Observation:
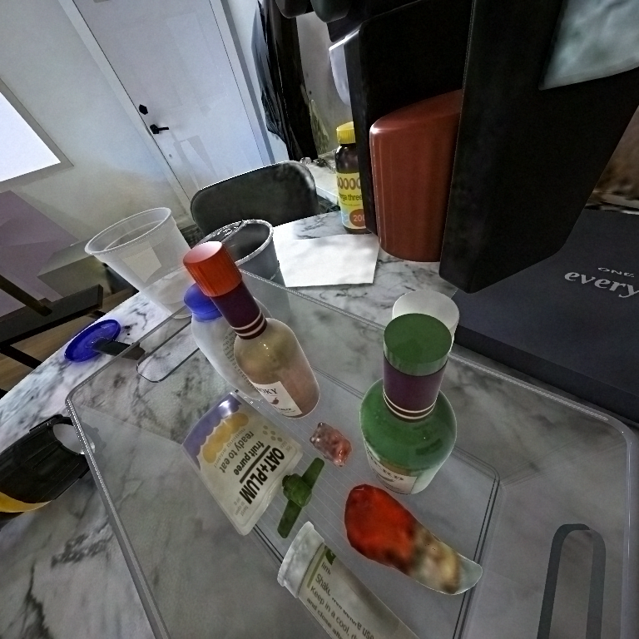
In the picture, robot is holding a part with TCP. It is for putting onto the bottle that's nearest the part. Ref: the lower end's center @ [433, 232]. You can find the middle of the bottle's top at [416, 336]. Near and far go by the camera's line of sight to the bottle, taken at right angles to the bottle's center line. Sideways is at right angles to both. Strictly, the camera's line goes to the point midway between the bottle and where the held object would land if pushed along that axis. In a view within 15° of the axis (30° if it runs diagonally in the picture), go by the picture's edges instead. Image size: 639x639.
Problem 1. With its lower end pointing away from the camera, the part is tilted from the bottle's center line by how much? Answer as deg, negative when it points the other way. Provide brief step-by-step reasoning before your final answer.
Lower end at [433, 232]
20 mm back along its center line: [443, 117]
If it were straight, that would be at [450, 116]
The difference has a component of 0.9 px farther from the camera
At about 1.59 px/mm, that's 0.9 / 1.59 = 0.6 mm
Its top leans asin(0.6 / 20) = 2° that way, so its lower end points closer to the camera
Answer: -2
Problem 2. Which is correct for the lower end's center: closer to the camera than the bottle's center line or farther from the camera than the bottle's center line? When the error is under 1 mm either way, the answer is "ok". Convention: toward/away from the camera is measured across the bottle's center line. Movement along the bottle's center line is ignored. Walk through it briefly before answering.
Lower end at [433, 232], bottle at [416, 336]
Gap along the axis ≈ 35.7 mm
Pushed straight on, it lands at [418, 332]
Its miss has a component of 4.3 px farther from the camera
Scale that way ≈ 2.39 px/mm
Offset = 4.3 / 2.39 = 1.8 mm
Answer: Farther
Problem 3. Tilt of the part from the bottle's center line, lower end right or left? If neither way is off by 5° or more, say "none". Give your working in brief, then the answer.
Lower end at [433, 232]
20 mm back along its center line: [443, 117]
If it were straight, that would be at [450, 116]
The difference has a component of 7.4 px left
At about 7.03 px/mm, that's 7.4 / 7.03 = 1.1 mm
Its top leans asin(1.1 / 20) = 3° that way, so its lower end points right
Answer: none
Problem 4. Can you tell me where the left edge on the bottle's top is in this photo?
[384, 331]
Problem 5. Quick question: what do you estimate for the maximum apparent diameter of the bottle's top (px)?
69 px
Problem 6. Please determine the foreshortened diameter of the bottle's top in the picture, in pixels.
50 px
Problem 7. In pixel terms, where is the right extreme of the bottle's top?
[452, 341]
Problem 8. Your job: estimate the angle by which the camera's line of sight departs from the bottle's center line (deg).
38°
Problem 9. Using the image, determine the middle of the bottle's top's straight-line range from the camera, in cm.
8.4 cm
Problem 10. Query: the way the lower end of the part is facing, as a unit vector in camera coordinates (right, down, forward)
[0.25, 0.68, 0.69]
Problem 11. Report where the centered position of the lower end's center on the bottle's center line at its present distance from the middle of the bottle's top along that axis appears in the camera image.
[430, 236]
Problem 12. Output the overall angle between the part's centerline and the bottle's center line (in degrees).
3°
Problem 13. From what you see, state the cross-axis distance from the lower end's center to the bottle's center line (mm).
1.9 mm
